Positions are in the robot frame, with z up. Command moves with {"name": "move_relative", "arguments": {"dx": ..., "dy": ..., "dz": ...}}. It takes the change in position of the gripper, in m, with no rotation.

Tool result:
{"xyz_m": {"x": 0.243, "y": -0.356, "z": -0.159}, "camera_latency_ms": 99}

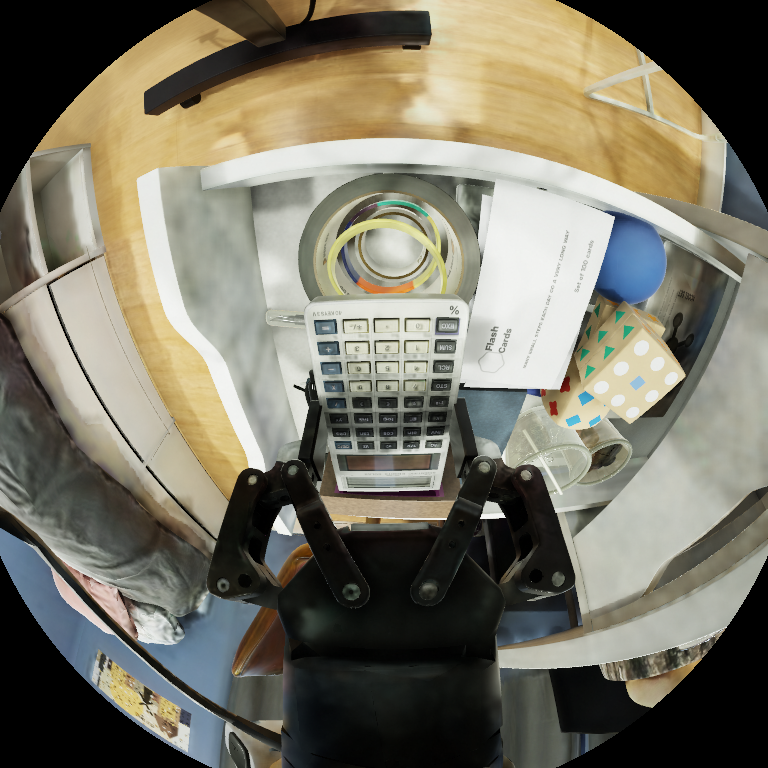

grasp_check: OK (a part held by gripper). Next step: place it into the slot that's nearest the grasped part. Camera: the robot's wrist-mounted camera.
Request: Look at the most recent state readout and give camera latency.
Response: 99 ms
